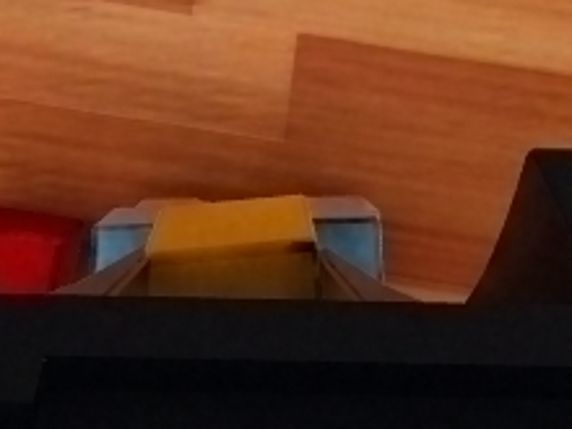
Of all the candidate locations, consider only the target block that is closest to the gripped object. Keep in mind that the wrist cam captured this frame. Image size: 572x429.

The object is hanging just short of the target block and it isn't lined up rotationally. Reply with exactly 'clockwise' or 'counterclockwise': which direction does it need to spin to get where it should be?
clockwise
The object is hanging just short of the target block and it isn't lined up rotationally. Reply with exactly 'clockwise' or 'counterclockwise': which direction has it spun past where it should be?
counterclockwise
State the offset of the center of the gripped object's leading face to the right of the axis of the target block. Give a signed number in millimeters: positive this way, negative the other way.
+0.4
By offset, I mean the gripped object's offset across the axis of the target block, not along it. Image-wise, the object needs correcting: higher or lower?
Lower
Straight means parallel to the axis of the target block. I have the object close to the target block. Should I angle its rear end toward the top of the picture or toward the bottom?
Top
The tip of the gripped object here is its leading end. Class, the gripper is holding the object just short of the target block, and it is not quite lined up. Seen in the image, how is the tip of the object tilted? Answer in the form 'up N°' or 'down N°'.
up 8°
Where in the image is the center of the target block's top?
x=237, y=300
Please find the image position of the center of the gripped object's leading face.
x=239, y=278
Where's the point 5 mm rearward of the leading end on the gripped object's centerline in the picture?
x=238, y=287
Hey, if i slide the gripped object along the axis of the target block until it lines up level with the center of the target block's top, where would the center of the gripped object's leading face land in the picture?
x=239, y=273
